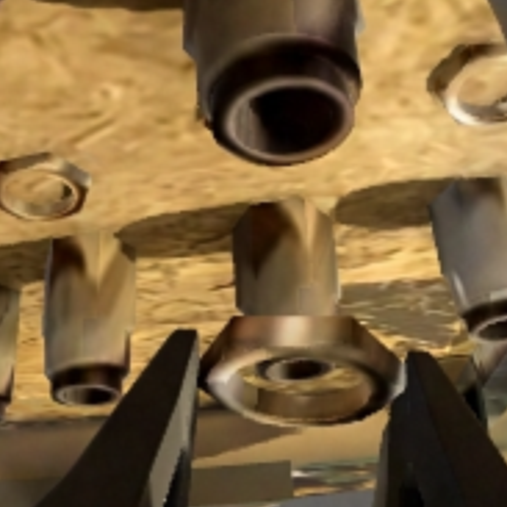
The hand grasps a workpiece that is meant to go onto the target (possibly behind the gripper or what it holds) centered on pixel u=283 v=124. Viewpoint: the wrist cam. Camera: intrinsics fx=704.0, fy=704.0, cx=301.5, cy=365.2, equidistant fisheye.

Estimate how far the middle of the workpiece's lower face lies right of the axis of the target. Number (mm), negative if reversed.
-1.1

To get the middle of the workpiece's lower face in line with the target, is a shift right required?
Yes

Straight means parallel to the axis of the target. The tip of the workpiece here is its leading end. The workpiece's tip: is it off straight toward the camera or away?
Away, by 8°.

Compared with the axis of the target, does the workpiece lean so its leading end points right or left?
Right

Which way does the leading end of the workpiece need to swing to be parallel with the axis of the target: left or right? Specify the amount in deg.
Left, 8 degrees
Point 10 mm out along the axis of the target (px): (289, 178)
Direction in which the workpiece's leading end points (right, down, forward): [0.05, -0.89, 0.46]
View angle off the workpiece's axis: 63 degrees
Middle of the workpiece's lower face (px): (300, 365)
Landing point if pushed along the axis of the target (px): (280, 161)

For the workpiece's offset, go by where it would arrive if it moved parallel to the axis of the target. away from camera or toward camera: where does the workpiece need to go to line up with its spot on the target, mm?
toward camera, 9.2 mm

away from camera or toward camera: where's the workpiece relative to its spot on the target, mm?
away from camera, 9.2 mm
